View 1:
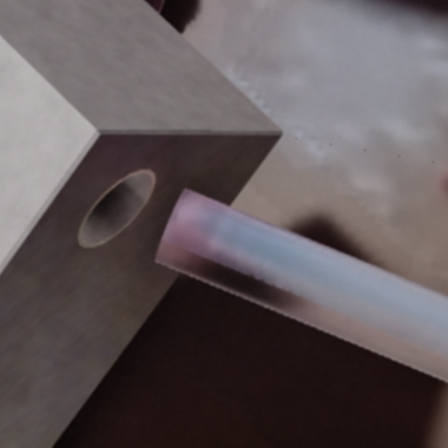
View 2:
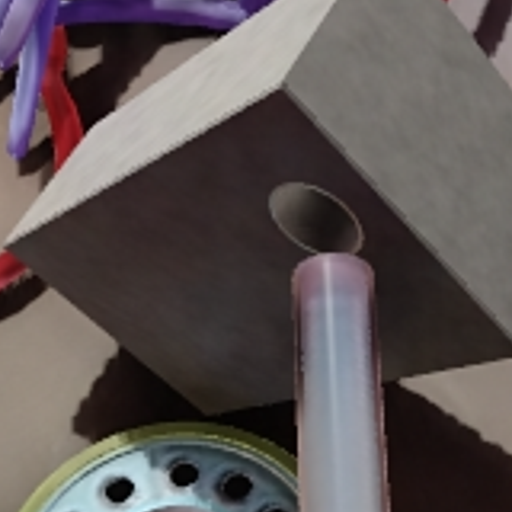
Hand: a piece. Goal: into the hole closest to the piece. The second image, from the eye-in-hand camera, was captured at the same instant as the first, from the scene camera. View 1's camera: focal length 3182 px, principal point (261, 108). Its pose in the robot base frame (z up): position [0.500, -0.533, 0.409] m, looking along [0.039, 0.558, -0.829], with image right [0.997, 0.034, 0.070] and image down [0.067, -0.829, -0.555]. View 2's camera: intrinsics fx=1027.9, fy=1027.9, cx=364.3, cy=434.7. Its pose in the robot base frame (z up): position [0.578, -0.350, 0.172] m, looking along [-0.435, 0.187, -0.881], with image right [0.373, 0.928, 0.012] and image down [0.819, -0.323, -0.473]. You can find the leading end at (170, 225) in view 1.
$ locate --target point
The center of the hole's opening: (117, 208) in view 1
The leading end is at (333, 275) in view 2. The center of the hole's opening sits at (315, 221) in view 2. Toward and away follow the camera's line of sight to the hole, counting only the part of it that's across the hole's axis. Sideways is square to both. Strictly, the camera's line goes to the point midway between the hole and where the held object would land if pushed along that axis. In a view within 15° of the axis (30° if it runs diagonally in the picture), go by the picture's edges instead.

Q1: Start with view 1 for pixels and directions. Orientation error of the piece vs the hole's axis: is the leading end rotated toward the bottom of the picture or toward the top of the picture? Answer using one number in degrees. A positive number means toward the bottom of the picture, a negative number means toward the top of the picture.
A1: 22.0
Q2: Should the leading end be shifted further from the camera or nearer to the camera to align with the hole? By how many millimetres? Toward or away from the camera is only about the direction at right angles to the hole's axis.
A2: nearer, 4.0 mm
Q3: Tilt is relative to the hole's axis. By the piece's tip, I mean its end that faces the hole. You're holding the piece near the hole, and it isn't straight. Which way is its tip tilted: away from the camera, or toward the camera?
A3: toward
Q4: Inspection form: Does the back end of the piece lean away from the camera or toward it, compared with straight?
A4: The back end leans 16.3° away from the camera.
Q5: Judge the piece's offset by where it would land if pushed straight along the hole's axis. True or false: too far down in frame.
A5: False
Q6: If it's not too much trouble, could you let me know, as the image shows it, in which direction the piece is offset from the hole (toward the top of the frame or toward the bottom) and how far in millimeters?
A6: Toward the top of the frame, 3.2 mm
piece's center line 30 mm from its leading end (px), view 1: (392, 316)
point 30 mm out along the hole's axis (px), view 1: (280, 369)
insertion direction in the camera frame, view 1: [-0.68, -0.64, 0.37]
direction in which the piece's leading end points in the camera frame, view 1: [-0.92, -0.38, 0.07]
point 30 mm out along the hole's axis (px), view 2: (203, 413)
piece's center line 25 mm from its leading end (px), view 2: (342, 463)
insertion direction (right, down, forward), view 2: [0.40, -0.81, 0.44]
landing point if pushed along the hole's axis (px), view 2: (349, 245)
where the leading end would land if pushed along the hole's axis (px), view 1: (143, 198)
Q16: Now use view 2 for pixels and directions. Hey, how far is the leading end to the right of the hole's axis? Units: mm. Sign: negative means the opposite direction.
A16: 5.1
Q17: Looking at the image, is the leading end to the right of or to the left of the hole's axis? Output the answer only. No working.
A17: right
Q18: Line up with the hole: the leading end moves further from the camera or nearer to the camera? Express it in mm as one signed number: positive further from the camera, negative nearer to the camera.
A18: -0.7
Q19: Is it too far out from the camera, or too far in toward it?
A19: Too far out from the camera, 0.7 mm.
